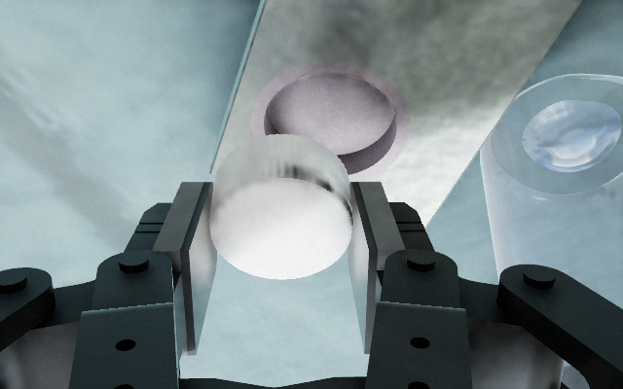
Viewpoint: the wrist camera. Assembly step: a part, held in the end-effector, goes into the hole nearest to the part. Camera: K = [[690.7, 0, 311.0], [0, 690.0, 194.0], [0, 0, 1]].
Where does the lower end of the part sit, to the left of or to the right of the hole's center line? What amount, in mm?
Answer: Left, 10.9 mm
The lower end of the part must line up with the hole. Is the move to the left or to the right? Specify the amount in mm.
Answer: Right, 10.9 mm
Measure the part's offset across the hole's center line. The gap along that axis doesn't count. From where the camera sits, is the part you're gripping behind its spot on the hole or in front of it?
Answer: In front
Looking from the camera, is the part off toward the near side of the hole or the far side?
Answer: Near side
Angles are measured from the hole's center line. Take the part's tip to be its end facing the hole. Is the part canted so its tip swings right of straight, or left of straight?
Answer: Left
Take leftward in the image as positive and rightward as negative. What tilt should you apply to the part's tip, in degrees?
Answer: -4°
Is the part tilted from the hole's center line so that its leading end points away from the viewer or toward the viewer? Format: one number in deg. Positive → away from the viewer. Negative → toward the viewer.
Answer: 4
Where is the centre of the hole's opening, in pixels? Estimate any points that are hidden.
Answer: (330, 128)
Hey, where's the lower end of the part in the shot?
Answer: (282, 185)
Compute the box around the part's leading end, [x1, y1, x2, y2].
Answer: [214, 130, 349, 233]
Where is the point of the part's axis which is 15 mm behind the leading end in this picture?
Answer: (281, 229)
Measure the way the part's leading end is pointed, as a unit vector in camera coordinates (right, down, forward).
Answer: [-0.02, -0.66, 0.75]
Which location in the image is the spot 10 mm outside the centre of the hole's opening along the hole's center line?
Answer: (329, 152)
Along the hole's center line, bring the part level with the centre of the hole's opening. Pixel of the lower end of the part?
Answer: (291, 107)
